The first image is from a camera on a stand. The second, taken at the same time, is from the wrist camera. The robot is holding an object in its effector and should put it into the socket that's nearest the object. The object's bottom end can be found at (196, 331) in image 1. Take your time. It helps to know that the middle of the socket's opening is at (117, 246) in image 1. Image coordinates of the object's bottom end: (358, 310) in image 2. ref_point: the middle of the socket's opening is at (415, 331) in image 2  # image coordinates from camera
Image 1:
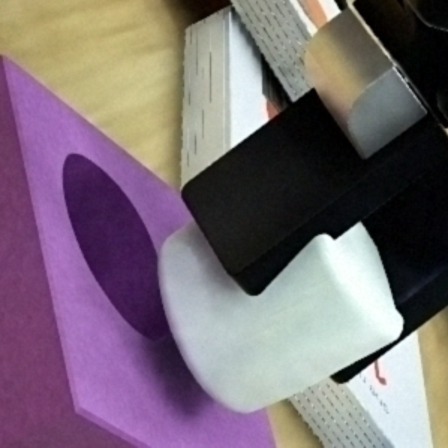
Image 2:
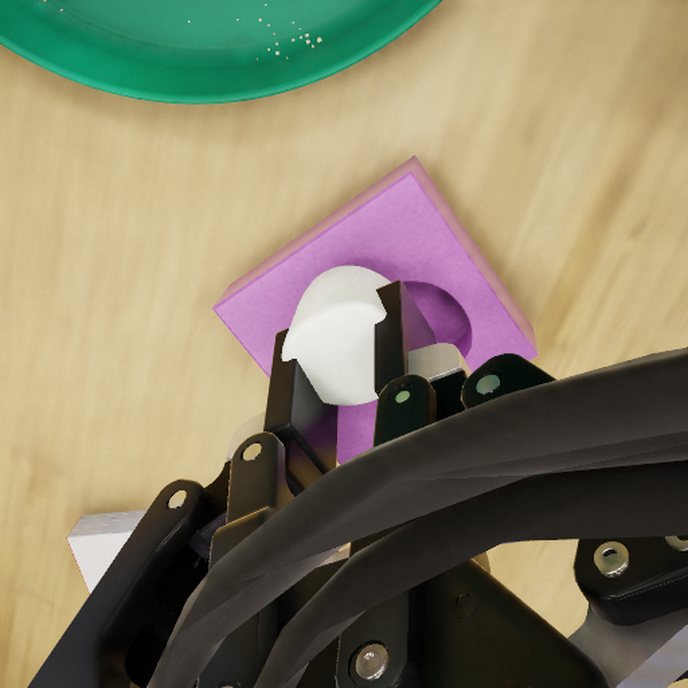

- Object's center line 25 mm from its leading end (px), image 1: (337, 263)
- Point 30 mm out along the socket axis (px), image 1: (282, 163)
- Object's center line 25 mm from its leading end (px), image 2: (345, 350)
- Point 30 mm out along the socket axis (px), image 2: (409, 380)
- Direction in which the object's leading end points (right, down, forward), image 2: [0.14, -0.43, 0.89]
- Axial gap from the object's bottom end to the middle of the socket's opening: 6.1 mm
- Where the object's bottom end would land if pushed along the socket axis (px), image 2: (360, 302)
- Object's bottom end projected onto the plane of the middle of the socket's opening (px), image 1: (162, 347)

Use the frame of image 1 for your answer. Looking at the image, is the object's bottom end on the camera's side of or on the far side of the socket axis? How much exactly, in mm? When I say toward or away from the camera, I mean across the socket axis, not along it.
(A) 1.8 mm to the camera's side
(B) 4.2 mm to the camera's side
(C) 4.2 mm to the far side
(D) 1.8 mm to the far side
A

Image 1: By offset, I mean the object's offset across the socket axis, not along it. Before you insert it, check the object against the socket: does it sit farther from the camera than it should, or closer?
Closer
